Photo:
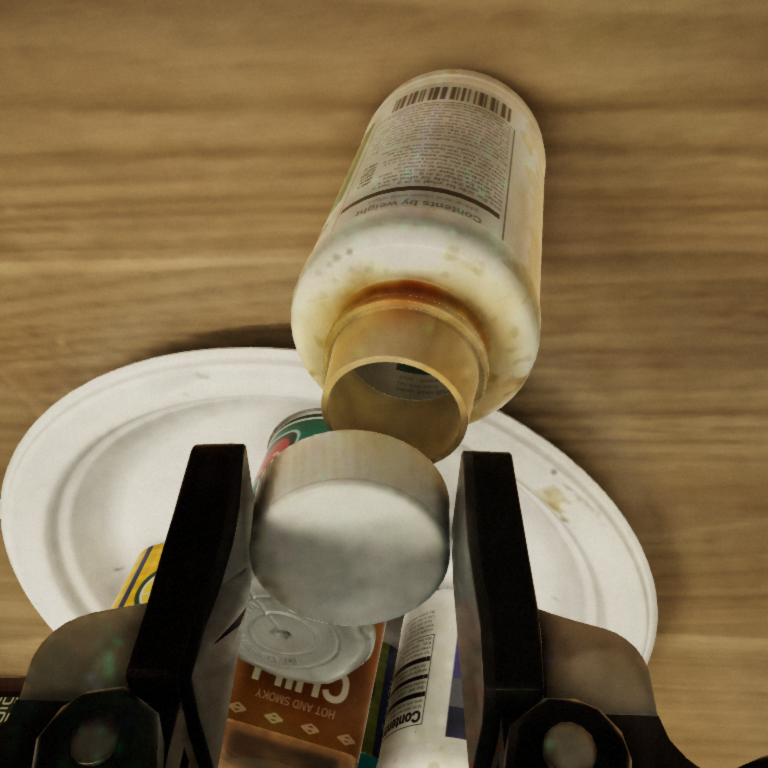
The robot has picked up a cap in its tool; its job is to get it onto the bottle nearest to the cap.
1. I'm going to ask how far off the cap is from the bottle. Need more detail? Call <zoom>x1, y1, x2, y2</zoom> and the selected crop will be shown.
<zoom>190, 190, 590, 590</zoom>
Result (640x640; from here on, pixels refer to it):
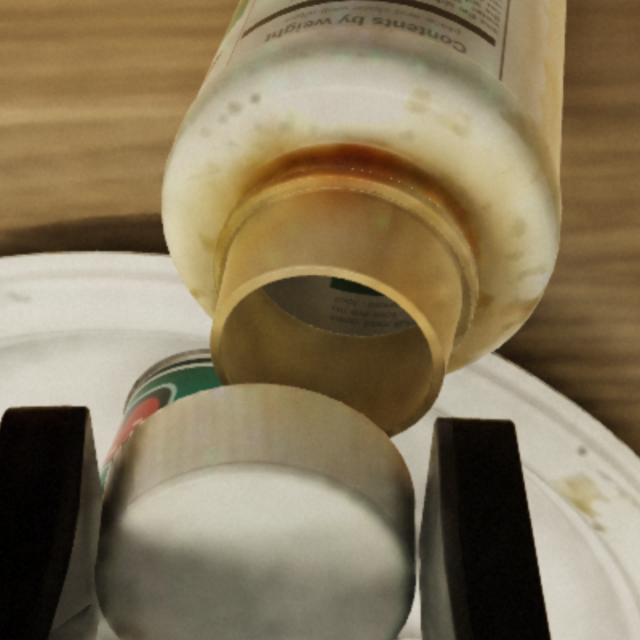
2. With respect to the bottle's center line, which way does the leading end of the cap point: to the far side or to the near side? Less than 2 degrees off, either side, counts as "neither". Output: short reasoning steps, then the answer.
If it were straight, the cap would be seen about 48° from end-on
It's seen about 41° from end-on
Its tail end leans 48 - 41 = 7° to the near side, so its leading end points to the far side
So: Far side
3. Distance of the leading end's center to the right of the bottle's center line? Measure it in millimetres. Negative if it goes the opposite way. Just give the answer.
-2.6
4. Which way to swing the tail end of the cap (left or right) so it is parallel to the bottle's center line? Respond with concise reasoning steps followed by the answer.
Leading end at (259, 503)
10 mm back along its center line: (256, 582)
If it were straight, that would be at (236, 589)
The difference has a component of 16.9 px right
At about 11.88 px/mm, that's 16.9 / 11.88 = 1.4 mm
Its tail end leans asin(1.4 / 10) = 8° that way, so its leading end points left
So: Left
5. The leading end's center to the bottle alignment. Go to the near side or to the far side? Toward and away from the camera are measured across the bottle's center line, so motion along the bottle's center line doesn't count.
Near side
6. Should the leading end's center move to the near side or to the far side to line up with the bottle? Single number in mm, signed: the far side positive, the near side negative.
-7.7
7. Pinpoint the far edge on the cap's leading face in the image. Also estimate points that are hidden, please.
(235, 613)
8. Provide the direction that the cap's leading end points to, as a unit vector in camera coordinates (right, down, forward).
[0.00, -0.54, 0.84]
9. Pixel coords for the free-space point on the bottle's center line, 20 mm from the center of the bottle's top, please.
(287, 519)
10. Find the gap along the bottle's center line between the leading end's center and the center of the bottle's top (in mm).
12.2
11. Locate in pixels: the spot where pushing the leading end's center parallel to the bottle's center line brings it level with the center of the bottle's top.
(284, 412)
